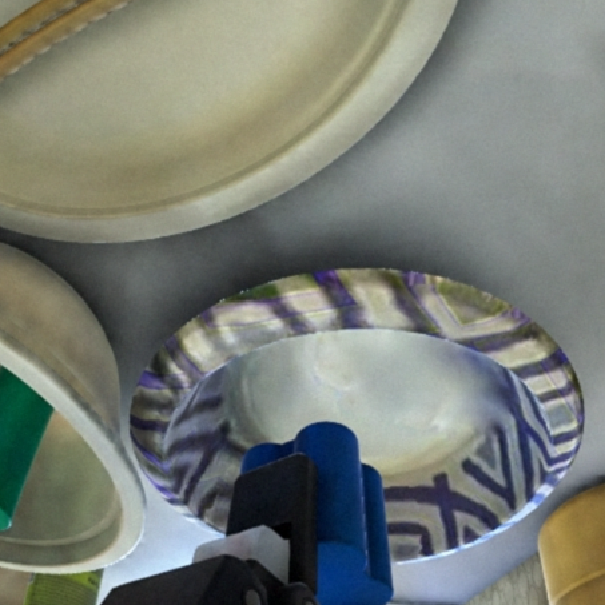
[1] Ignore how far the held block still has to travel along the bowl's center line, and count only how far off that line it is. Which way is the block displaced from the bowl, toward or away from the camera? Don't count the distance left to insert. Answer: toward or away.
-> toward
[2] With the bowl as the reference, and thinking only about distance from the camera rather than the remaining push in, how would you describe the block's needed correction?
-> Further from the camera
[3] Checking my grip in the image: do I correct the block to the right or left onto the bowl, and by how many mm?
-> Right, 13.9 mm
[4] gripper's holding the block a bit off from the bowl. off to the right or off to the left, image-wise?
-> to the left
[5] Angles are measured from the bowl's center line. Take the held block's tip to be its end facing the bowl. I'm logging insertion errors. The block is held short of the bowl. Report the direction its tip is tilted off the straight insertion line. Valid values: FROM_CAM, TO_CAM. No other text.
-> FROM_CAM
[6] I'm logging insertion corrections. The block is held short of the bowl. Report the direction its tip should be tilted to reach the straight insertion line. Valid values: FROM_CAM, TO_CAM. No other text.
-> TO_CAM
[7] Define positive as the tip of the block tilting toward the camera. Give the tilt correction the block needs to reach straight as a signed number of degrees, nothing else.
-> 8
